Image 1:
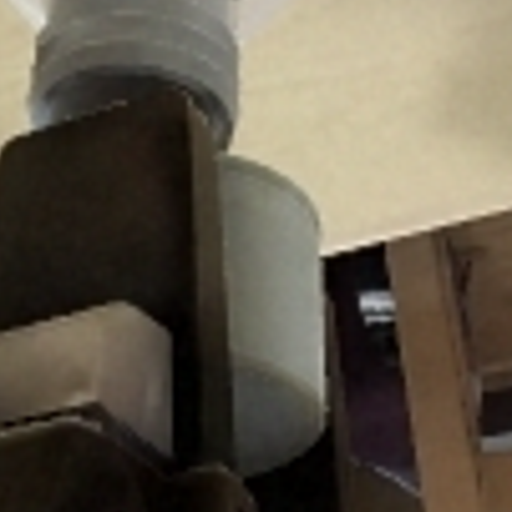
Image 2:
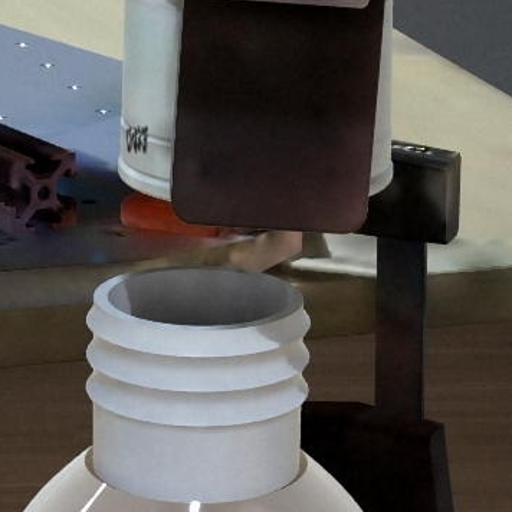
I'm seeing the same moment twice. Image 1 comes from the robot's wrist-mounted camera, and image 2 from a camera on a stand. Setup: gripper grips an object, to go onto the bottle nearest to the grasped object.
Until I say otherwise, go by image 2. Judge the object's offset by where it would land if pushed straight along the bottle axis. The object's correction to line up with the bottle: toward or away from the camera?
Away

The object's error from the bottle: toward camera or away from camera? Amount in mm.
Toward camera, 1 mm.

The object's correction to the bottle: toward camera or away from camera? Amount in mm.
Away from camera, 1 mm.

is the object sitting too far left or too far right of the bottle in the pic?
too far right

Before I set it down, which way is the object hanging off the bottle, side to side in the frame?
Right

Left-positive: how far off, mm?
-6 mm
